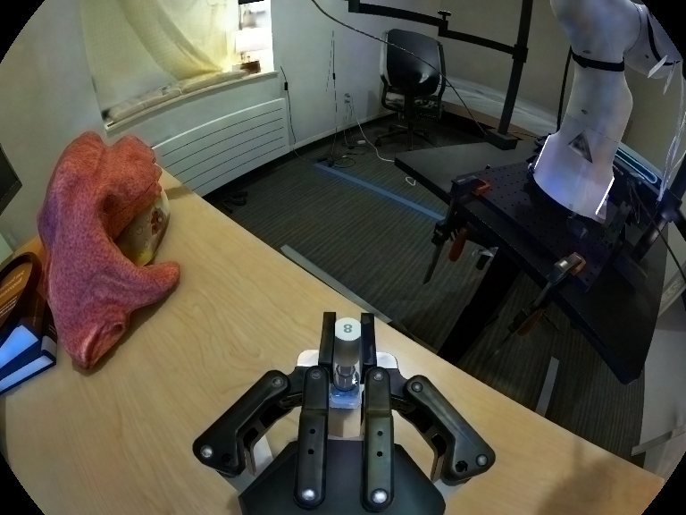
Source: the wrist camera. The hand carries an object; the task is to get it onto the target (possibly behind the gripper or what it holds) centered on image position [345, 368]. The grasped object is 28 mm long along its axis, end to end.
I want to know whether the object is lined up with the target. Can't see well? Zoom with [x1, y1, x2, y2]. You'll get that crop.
[300, 300, 400, 400]
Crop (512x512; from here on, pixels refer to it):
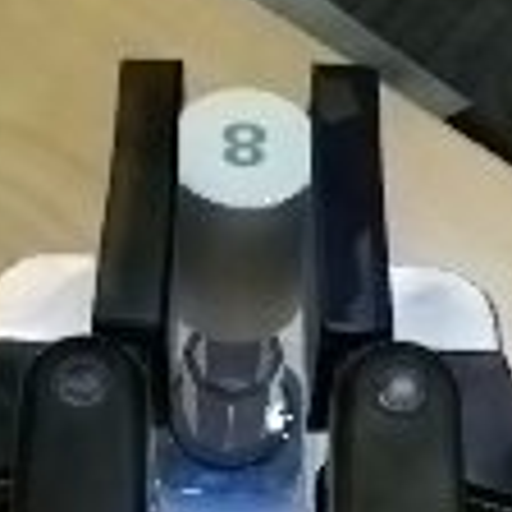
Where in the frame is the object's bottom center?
(235,283)
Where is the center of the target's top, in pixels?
(233,353)
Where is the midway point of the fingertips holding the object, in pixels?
(246,112)
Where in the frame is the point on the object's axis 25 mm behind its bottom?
(244,158)
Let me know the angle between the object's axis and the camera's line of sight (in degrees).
33 degrees
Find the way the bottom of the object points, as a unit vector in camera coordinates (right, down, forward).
[-0.03, 0.81, 0.59]
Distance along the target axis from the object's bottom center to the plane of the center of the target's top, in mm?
17.4 mm
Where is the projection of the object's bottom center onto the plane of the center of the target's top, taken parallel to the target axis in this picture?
(232,335)
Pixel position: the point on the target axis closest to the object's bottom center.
(236,303)
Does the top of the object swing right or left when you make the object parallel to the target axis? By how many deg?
0 degrees
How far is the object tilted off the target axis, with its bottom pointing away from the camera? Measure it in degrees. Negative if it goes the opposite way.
-10
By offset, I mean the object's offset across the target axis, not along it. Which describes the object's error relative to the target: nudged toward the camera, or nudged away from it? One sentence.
It's nudged away from the camera.
